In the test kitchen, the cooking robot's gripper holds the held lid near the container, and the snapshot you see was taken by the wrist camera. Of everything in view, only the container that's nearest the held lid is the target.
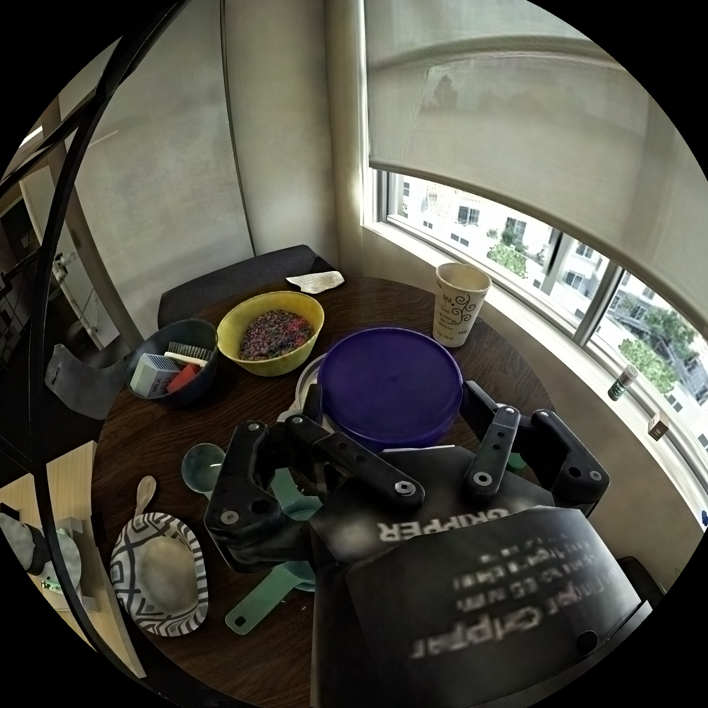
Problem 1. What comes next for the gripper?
Move the held lid 26 mm to the left and 12 mm away from the viewer. Then push it straight on.
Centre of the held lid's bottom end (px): (390, 390)
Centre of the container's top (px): (353, 387)
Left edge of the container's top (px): (295, 384)
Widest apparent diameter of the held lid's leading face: 139 px
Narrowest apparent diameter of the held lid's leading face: 114 px
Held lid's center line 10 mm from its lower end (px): (391, 380)
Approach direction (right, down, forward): [0.02, 0.70, 0.71]
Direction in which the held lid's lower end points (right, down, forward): [0.02, 0.69, 0.72]
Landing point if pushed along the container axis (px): (388, 402)
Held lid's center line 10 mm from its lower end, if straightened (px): (391, 380)
